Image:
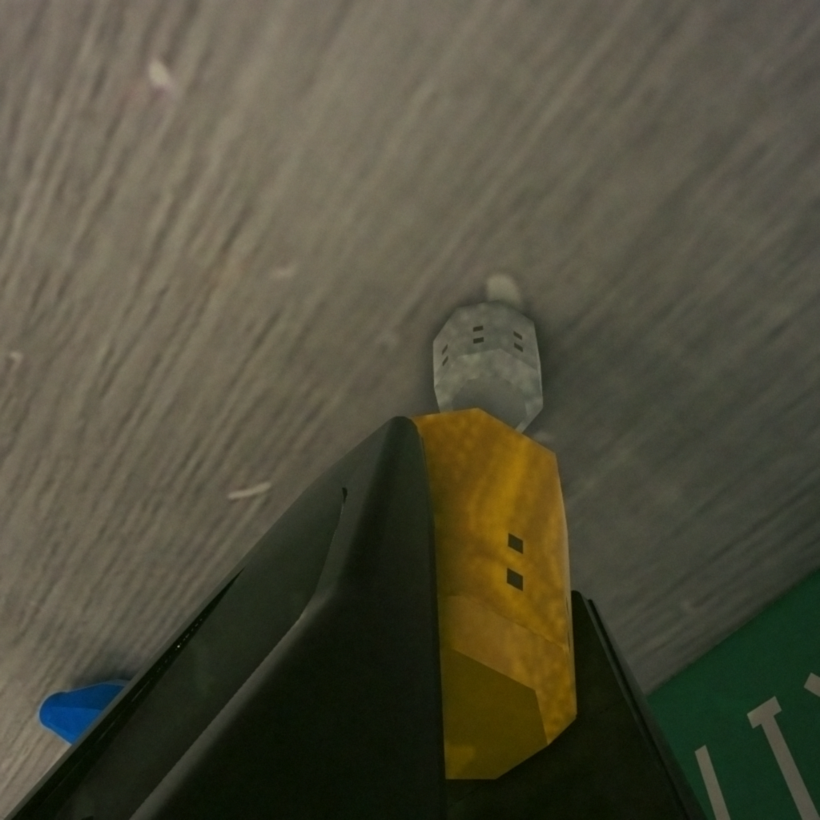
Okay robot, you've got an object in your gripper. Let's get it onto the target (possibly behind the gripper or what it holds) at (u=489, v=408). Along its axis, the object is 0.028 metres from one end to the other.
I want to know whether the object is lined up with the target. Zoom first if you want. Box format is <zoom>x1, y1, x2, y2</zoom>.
<zoom>300, 370, 710, 780</zoom>
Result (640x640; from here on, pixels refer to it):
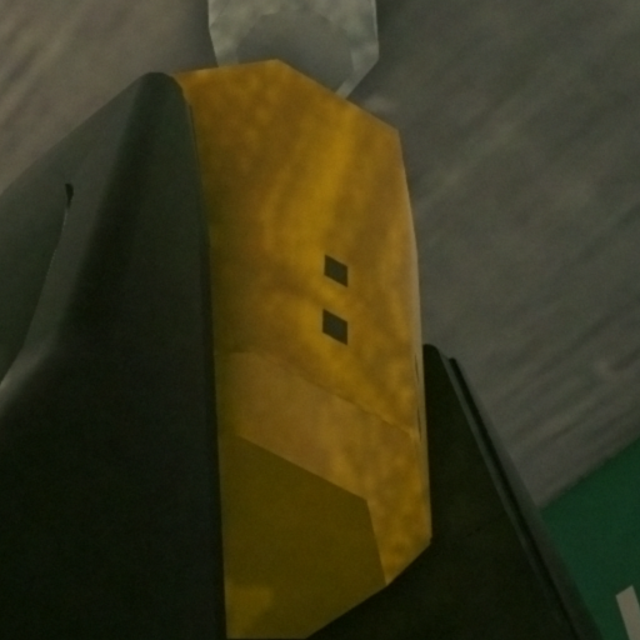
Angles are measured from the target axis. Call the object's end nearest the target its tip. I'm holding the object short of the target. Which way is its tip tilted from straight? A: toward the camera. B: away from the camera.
A
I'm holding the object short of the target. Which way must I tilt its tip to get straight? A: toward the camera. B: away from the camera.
B
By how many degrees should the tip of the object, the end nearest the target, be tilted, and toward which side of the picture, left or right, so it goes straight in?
3° to the left
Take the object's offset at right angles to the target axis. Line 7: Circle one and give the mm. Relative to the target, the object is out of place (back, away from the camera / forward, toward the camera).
Back, away from the camera, 1 mm
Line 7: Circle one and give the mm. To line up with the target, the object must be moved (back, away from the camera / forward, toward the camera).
Forward, toward the camera, 1 mm
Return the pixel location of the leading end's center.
[242, 201]
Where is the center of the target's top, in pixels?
[294, 60]
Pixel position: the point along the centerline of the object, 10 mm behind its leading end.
[231, 296]
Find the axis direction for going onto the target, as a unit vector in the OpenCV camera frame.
[0.09, -0.50, 0.86]
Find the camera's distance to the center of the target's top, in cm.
9.1 cm
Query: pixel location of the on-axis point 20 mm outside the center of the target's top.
[300, 190]
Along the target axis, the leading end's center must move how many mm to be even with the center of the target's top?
20 mm
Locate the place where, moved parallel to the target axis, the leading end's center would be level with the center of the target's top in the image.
[247, 70]
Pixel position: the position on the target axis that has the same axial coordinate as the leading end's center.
[300, 190]
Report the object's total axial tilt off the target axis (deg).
4
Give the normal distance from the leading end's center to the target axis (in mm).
5
